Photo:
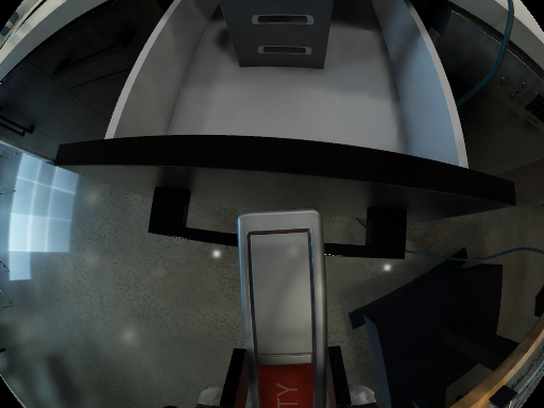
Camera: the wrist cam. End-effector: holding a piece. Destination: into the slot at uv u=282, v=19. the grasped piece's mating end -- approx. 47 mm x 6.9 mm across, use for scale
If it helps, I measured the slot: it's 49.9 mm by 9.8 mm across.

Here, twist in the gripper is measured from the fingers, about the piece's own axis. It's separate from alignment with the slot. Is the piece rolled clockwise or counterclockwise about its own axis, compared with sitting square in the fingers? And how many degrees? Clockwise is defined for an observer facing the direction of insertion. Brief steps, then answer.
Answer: Across its leading end, its midline runs from (239, 211) to (317, 206)
Square in the fingers, that would run from (239, 211) to (317, 206)
So it's rolled about 0°
Answer: 0°

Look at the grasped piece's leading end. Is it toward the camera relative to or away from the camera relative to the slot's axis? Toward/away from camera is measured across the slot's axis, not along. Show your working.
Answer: Leading end at (278, 209), slot at (282, 19)
Gap along the axis ≈ 188.3 mm
Pushed straight in, it lands at (294, 7)
Its miss has a component of 12.9 px toward the camera
Scale that way ≈ 0.78 px/mm
Offset = 12.9 / 0.78 = 16.5 mm
Answer: toward

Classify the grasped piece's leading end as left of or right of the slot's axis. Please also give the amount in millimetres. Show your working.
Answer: Leading end at (278, 209), slot at (282, 19)
Gap along the axis ≈ 188.3 mm
Pushed straight in, it lands at (294, 7)
Its miss has a component of 11.0 px right
Scale that way ≈ 1.05 px/mm
Offset = 11.0 / 1.05 = 10.5 mm
Answer: right, 10.5 mm

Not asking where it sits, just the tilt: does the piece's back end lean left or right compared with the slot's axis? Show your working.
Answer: Leading end at (278, 209)
50 mm back along its center line: (283, 300)
If it were straight, that would be at (269, 298)
The difference has a component of 13.5 px right
At about 1.84 px/mm, that's 13.5 / 1.84 = 7.3 mm
Its back end leans asin(7.3 / 50) = 8° that way, so its leading end points left
Answer: right

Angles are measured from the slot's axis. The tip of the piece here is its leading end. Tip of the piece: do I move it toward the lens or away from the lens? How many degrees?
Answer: Toward the lens, 3°

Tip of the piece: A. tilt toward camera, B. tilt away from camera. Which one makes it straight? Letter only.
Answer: A
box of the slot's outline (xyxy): [257, 15, 307, 23]
